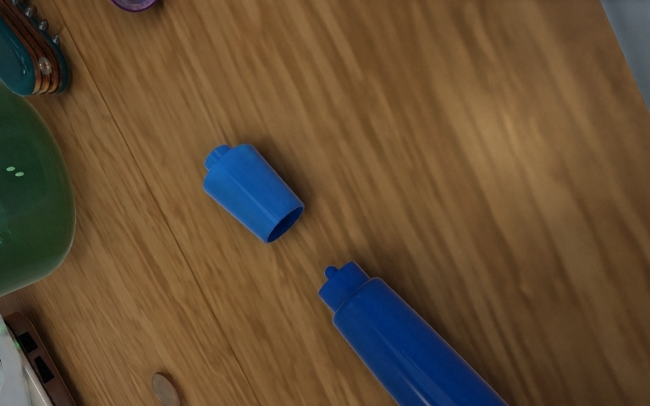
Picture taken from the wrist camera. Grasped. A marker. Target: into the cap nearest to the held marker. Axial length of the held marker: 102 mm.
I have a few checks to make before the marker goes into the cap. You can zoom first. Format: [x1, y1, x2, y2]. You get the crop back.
[190, 106, 490, 406]
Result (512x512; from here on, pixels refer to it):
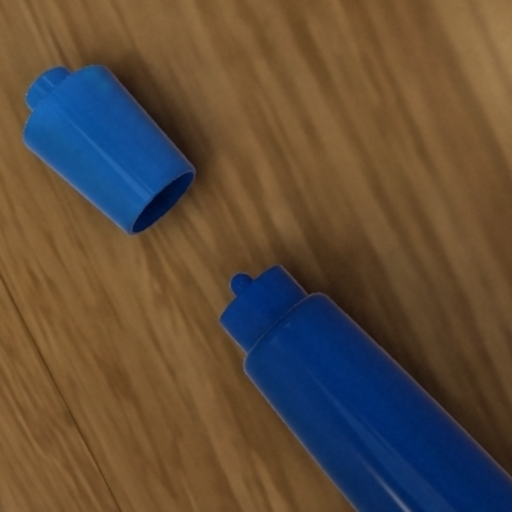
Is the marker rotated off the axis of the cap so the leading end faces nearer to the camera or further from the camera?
further
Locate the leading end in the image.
(233, 275)
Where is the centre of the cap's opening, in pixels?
(163, 202)
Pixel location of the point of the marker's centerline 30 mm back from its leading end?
(381, 437)
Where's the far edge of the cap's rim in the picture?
(169, 209)
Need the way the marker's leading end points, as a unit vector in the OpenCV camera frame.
[-0.66, -0.67, 0.33]
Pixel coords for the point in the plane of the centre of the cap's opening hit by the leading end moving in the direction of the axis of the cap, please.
(161, 203)
